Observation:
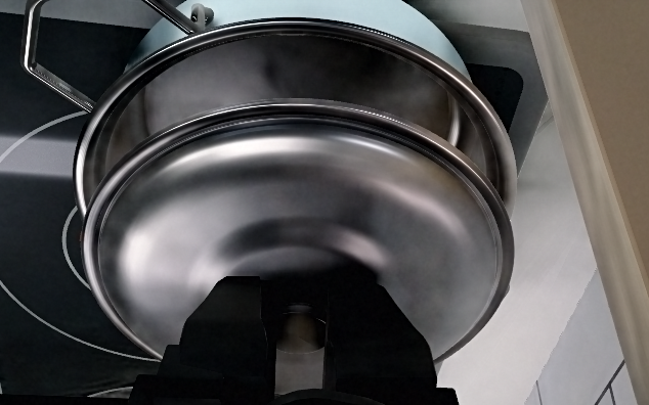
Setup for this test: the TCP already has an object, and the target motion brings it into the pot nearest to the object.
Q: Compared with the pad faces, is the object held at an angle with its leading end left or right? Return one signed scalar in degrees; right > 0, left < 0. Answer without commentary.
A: -1
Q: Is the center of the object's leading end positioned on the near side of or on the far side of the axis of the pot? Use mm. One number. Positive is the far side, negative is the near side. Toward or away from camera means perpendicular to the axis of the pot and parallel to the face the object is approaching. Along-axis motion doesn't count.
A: -0.9
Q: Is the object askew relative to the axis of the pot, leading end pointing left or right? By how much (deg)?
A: 1° right
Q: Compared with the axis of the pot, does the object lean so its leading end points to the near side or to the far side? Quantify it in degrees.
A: 1° to the far side
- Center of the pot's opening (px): [297, 208]
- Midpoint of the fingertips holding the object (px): [298, 326]
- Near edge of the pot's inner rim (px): [300, 34]
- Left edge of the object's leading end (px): [84, 263]
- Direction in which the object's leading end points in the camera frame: [-0.02, -0.72, 0.70]
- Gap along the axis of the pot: 19.2 mm
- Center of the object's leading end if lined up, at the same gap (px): [297, 271]
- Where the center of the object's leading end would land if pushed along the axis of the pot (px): [301, 205]
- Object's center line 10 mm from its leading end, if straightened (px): [299, 305]
